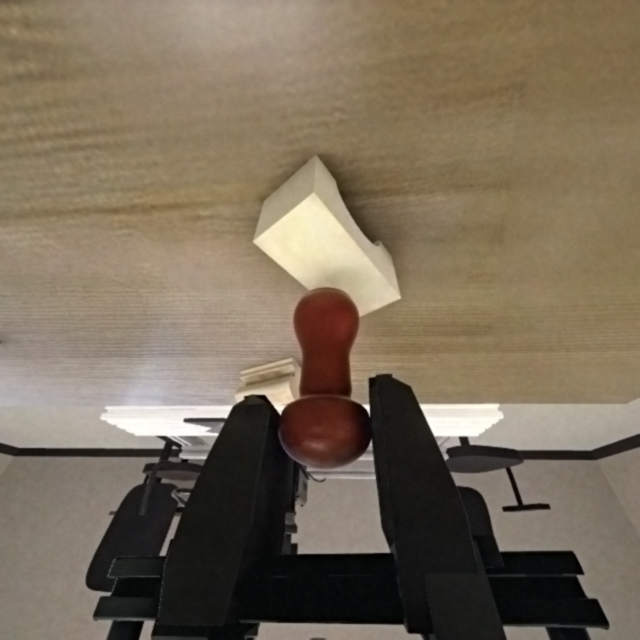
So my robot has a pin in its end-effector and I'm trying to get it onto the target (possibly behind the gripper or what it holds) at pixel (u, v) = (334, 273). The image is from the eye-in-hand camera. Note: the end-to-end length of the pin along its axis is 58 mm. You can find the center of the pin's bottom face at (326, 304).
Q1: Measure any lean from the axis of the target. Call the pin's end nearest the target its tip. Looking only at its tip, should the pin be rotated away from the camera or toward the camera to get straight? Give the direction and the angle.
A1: Away from the camera, 3.3°
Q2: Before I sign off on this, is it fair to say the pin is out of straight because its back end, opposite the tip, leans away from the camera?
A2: Yes
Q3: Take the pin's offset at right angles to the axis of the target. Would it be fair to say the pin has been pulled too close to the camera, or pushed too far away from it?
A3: pushed
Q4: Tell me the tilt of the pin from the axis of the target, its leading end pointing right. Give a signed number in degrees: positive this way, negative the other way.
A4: 0.3
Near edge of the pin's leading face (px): (325, 285)
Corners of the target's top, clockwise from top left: (251, 241), (313, 191), (401, 299), (347, 323)
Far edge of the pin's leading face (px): (326, 320)
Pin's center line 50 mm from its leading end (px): (324, 436)
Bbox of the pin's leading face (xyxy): [298, 285, 354, 320]
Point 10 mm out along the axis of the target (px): (334, 291)
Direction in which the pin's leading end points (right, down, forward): [0.02, -0.82, 0.58]
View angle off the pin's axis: 51.4 deg
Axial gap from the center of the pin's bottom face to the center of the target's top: 10 mm
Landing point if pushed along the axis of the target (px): (326, 287)
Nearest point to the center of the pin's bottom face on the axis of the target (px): (334, 290)
